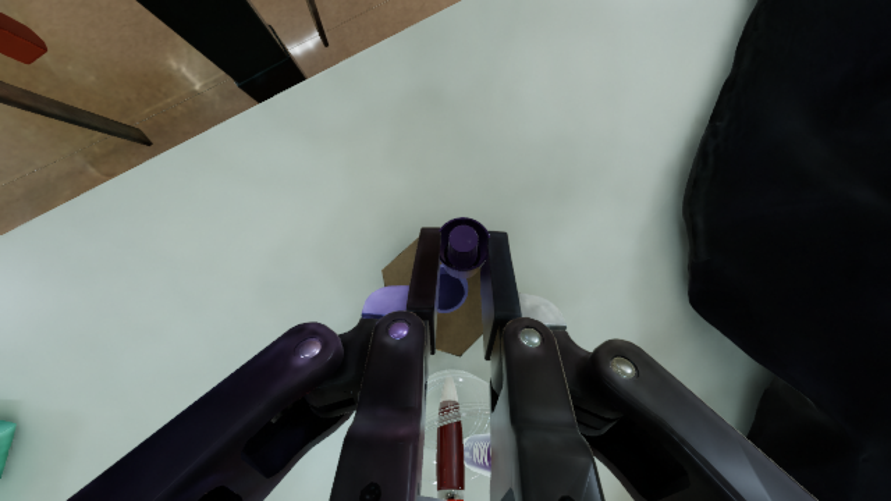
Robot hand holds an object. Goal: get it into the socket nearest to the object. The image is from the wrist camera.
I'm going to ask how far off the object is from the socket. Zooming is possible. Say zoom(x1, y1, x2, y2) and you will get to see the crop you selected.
zoom(410, 190, 550, 330)
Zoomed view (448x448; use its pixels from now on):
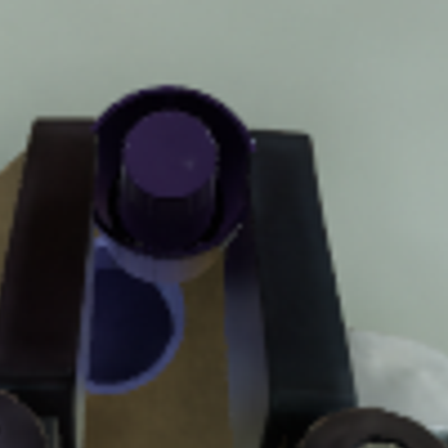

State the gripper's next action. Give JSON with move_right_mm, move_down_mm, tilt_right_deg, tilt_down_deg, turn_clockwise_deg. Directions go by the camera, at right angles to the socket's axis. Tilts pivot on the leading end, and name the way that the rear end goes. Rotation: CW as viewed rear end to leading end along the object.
{"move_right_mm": -8.0, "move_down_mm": 9.3, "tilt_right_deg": 0, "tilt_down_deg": 1, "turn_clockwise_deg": 0}

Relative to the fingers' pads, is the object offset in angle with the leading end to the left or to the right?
right

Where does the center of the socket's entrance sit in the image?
(106, 314)

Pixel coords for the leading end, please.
(164, 222)

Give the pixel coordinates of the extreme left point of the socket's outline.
(37, 314)

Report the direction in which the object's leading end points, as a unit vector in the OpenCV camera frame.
[0.04, 0.27, 0.96]

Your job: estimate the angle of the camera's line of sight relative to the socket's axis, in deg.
8°

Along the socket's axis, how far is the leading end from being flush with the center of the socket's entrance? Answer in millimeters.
Unclear from nearly end-on: roughly 4 to 19 mm. A side view would help.

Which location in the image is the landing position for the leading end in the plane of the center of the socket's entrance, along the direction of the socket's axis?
(163, 247)
